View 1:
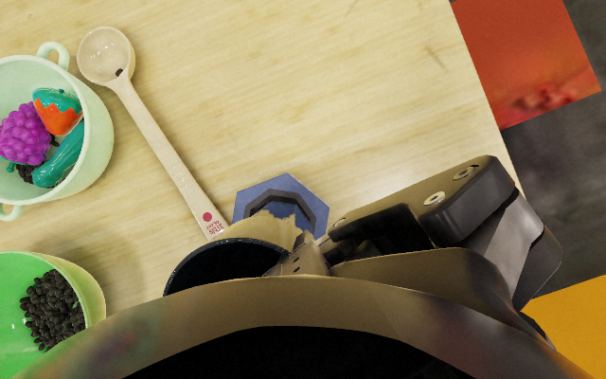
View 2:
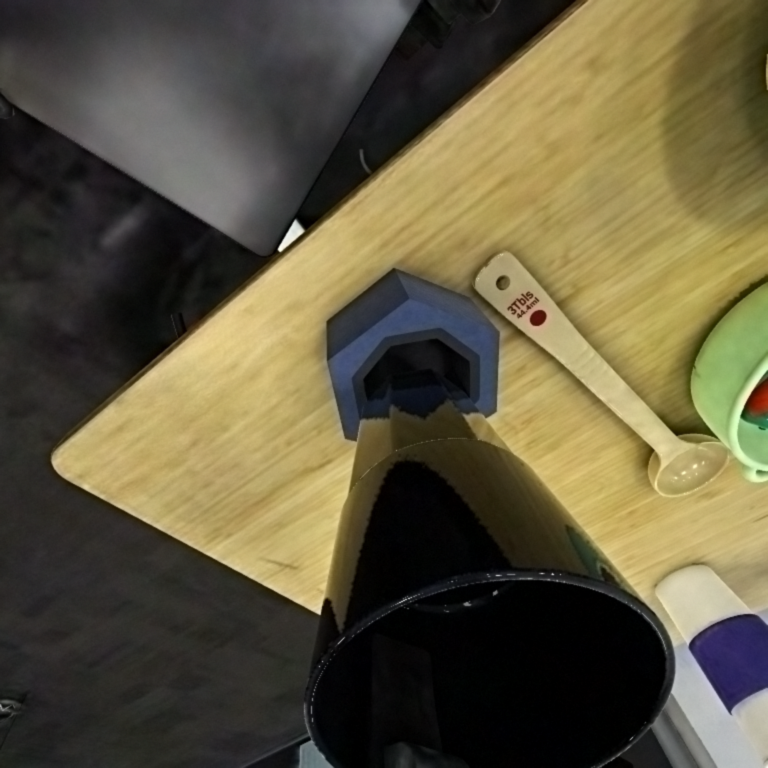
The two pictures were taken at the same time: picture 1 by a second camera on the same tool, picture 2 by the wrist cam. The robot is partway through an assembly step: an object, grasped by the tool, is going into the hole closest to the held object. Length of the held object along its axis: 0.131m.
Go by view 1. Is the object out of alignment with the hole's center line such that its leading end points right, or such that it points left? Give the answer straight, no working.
Left

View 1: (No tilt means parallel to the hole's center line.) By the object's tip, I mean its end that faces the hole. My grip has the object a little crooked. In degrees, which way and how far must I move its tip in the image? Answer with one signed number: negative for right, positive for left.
-2°

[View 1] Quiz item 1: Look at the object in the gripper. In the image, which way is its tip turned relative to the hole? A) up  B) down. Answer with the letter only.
A

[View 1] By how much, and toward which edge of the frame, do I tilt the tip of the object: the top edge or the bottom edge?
10° toward the bottom edge

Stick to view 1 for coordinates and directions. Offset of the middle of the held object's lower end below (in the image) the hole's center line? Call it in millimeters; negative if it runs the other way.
+0.2

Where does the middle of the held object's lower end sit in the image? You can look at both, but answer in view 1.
x=280, y=230

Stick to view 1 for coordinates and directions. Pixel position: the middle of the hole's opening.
x=278, y=226

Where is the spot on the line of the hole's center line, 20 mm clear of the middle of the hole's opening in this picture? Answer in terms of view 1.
x=274, y=229

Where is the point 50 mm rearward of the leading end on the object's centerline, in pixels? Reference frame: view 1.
x=271, y=251

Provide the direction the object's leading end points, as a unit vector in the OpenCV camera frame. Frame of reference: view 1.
[0.05, -0.17, 0.98]

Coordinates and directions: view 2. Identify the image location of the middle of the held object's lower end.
x=415, y=417

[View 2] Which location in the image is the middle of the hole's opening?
x=418, y=389

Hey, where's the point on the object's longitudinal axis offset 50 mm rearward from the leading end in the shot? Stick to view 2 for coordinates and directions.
x=430, y=475

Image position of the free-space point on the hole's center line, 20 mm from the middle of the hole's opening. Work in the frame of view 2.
x=425, y=410

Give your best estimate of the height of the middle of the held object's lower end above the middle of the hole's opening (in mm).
23.0 mm

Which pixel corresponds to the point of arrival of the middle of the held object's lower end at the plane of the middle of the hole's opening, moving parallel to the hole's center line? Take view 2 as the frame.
x=407, y=392

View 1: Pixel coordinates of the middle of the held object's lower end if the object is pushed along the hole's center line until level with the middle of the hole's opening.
x=284, y=227

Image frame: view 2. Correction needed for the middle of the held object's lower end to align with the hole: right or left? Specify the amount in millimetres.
Right, 6.1 mm

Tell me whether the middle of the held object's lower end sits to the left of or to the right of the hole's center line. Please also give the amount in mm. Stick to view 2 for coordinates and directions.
Left, 6.1 mm

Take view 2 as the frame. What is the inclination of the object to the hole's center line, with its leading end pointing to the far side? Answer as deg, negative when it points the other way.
+10

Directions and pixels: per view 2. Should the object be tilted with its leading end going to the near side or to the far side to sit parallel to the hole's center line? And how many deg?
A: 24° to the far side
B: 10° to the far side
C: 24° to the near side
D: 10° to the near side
D
